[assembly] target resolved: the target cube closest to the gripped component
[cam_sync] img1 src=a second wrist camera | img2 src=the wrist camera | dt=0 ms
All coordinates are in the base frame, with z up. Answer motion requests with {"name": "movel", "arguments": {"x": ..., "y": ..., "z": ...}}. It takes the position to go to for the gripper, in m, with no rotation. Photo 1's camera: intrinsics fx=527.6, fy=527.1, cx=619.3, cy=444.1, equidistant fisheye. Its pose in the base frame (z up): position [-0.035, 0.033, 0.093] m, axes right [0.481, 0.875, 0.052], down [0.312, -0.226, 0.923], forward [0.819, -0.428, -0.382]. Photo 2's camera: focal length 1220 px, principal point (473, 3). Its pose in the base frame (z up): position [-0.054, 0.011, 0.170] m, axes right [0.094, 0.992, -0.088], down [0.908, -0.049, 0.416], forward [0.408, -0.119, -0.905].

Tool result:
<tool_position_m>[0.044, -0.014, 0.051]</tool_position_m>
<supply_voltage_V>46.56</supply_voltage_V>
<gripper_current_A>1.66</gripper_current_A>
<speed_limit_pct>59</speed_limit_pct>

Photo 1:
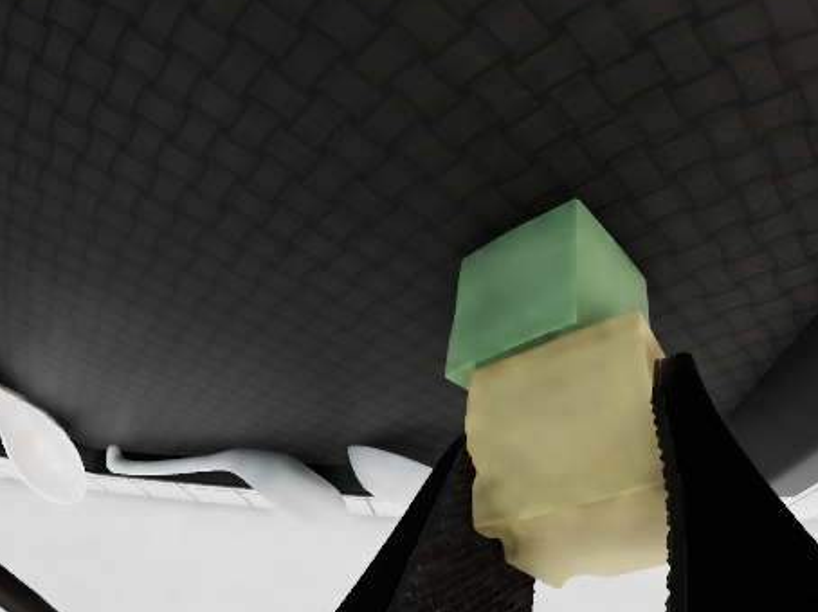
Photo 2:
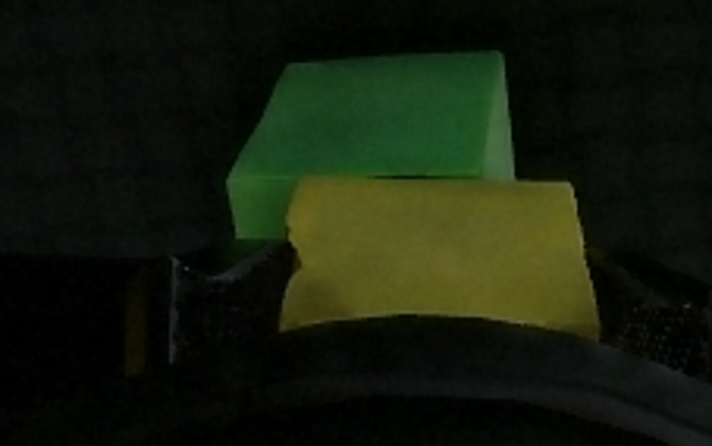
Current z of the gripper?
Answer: 0.051 m
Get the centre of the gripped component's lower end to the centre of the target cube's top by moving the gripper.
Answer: {"name": "movel", "arguments": {"x": 0.046, "y": -0.024, "z": 0.047}}
